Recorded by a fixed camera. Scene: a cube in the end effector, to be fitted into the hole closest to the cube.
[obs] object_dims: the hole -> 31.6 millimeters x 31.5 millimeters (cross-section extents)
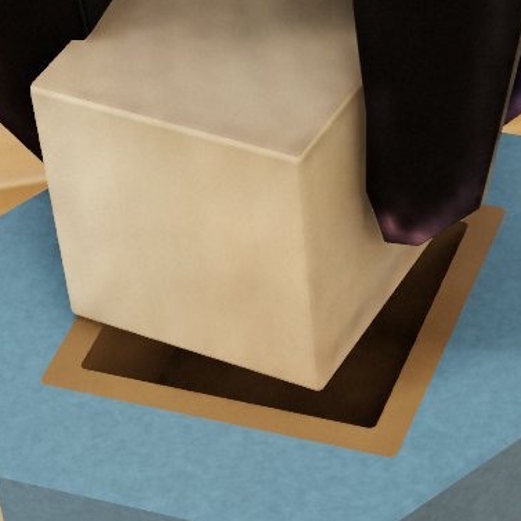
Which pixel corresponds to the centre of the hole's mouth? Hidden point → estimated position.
[277, 294]
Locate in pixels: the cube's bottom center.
[262, 265]
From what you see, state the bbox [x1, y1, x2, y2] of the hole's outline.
[78, 174, 469, 429]
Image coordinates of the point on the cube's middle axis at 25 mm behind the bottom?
[240, 71]
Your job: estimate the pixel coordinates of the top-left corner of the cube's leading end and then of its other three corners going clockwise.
[209, 149], [452, 215], [320, 395], [70, 316]
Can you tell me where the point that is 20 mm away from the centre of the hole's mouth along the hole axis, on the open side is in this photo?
[264, 141]
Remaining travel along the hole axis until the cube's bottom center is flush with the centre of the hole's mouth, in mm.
0.5 mm
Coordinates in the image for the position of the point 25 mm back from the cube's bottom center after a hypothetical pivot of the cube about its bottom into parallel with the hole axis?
[244, 71]
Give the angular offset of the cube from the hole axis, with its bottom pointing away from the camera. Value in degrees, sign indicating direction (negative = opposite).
0
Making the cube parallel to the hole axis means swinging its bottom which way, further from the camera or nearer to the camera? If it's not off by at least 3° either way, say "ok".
ok
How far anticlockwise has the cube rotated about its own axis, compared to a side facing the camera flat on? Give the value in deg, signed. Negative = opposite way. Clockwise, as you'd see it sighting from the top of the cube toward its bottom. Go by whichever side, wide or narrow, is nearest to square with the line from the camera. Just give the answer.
-33
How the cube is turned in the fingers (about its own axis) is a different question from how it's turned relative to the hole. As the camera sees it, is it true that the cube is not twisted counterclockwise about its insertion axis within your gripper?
Yes
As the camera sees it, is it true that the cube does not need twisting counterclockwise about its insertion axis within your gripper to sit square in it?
No
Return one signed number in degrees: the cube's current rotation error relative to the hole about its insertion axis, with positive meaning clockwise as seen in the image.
9
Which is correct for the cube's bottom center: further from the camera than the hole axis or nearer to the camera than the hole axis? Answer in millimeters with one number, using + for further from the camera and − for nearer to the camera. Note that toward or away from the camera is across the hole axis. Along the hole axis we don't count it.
4.2
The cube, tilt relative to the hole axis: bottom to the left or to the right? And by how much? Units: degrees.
right, 1°
